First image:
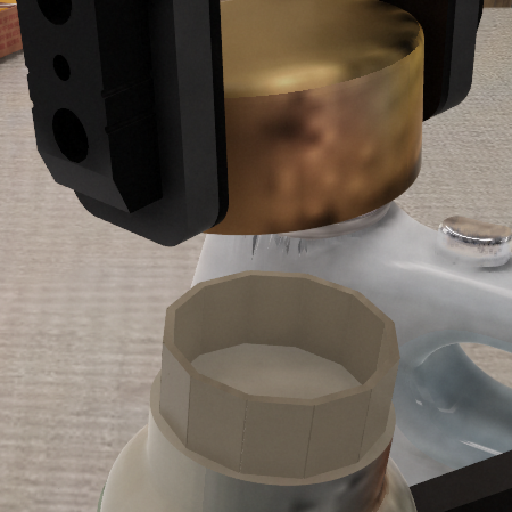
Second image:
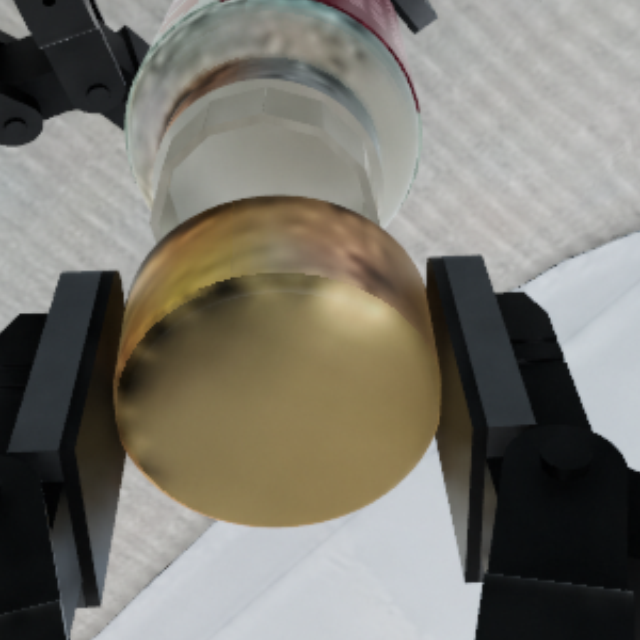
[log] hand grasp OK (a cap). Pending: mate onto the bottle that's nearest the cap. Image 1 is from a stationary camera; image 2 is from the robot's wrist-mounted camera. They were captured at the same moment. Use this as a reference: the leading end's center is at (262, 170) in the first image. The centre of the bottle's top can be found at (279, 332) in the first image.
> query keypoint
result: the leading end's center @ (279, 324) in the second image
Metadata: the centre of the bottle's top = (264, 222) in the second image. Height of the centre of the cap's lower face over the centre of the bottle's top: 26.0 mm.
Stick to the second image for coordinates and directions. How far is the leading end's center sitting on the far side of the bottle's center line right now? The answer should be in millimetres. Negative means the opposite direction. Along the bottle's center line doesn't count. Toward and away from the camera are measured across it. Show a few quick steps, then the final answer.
The second image: leading end at (279, 324), bottle at (264, 222)
The first image: leading end at (262, 170), bottle at (279, 332)
Let g be the gap along the axis, d the offset away from the second image's camera, and s the offset to the right in the second image
s ≈ 3.1 mm
In the second image it looks 13.5 mm out along the axis: 0.4 g + 0.92 d - 0.02 s = 13.5
In the first image it looks 21.6 mm out along the axis: 0.82 g + 0.41 d - 0.4 s = 21.6
Solving: g = 26.2 mm, d = 3.4 mm
Final answer: 3.4
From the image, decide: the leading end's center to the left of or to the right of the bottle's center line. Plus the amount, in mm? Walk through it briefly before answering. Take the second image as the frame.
Leading end at (279, 324), bottle at (264, 222)
Gap along the axis ≈ 26.0 mm
Pushed straight on, it lands at (283, 245)
Its miss has a component of 20.1 px right
Scale that way ≈ 6.56 px/mm
Offset = 20.1 / 6.56 = 3.1 mm
Final answer: Right, 3.1 mm
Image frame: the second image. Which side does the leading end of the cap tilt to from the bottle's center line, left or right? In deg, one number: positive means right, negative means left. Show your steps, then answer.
Leading end at (279, 324)
10 mm back along its center line: (279, 371)
If it were straight, that would be at (277, 362)
The difference has a component of 3.0 px right
At about 7.91 px/mm, that's 3.0 / 7.91 = 0.4 mm
Its back end leans asin(0.4 / 10) = 2° that way, so its leading end points left
Final answer: -2
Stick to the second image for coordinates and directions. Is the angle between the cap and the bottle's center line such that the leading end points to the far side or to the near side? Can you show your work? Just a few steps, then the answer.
Leading end at (279, 324)
10 mm back along its center line: (279, 371)
If it were straight, that would be at (277, 362)
The difference has a component of 9.2 px to the far side
At about 6.86 px/mm, that's 9.2 / 6.86 = 1.3 mm
Its back end leans asin(1.3 / 10) = 7° that way, so its leading end points to the near side
Final answer: Near side
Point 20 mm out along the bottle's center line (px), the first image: (293, 213)
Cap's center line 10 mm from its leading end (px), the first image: (260, 99)
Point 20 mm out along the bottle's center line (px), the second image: (259, 280)
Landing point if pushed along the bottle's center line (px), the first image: (248, 327)
